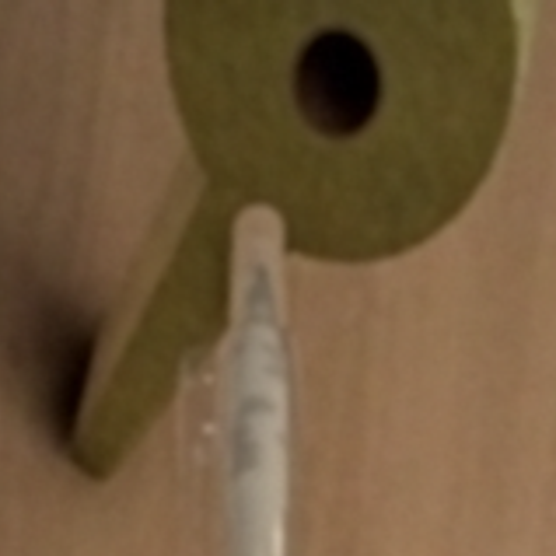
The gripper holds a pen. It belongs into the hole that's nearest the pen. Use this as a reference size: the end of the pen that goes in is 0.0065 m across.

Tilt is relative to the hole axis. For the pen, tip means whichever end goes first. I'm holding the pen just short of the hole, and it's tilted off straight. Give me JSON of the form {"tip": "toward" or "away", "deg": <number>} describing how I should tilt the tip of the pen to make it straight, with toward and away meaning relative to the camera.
{"tip": "toward", "deg": 3.0}
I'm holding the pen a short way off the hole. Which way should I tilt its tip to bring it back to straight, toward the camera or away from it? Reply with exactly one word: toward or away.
toward
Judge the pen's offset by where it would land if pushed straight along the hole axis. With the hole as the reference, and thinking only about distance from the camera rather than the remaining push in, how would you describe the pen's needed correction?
Closer to the camera
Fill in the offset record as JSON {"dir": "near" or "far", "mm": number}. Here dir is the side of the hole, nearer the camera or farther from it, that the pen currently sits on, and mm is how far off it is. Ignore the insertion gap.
{"dir": "far", "mm": 9}
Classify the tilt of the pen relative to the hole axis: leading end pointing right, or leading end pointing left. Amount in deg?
left, 11.9 degrees
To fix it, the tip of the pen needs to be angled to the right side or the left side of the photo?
It needs to be angled to the right side.
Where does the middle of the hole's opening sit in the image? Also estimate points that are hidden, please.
(337, 85)
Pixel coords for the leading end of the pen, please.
(258, 228)
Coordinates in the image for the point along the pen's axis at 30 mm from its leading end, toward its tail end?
(257, 473)
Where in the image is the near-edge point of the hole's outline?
(350, 34)
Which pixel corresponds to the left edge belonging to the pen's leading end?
(233, 223)
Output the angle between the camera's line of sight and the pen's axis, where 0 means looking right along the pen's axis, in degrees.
40.8 degrees
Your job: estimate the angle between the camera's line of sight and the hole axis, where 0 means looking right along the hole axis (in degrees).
37.7 degrees
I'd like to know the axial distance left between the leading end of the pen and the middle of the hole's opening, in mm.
9 mm
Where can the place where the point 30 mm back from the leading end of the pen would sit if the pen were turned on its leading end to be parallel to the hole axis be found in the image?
(200, 469)
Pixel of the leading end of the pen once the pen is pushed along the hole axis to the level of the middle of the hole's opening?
(274, 158)
